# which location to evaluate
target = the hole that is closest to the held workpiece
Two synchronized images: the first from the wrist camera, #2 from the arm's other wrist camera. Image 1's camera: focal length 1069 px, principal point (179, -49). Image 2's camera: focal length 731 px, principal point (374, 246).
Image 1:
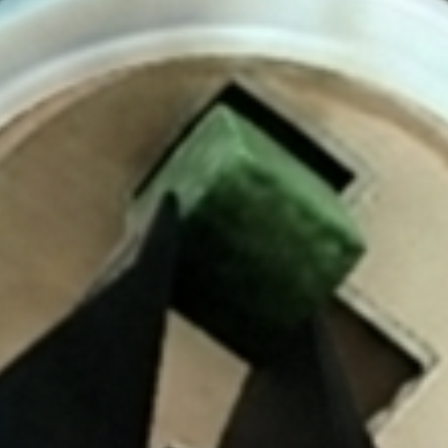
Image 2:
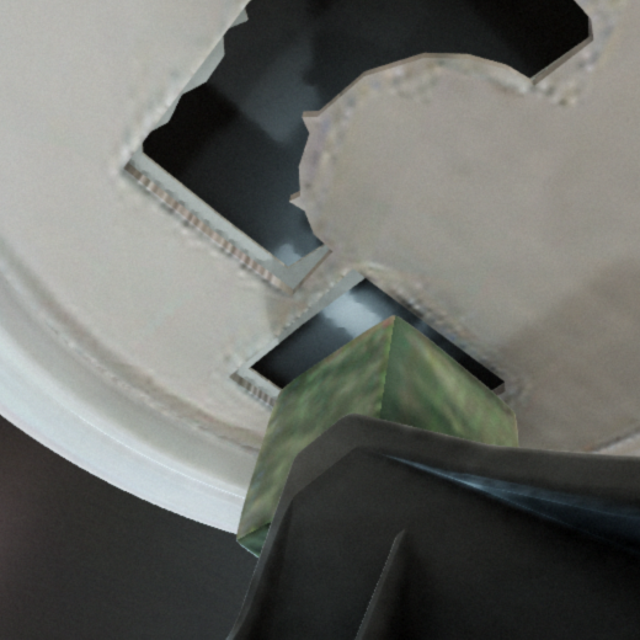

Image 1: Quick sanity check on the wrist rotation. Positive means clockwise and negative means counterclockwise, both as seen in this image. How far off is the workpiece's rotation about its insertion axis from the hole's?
2°
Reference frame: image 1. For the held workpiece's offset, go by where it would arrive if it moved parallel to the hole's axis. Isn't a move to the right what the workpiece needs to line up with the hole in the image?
Yes
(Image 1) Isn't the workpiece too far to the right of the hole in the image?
No
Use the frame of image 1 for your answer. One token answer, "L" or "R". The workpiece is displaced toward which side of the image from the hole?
L
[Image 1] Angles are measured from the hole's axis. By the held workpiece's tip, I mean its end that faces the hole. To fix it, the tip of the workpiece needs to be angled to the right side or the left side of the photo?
It needs to be angled to the right side.
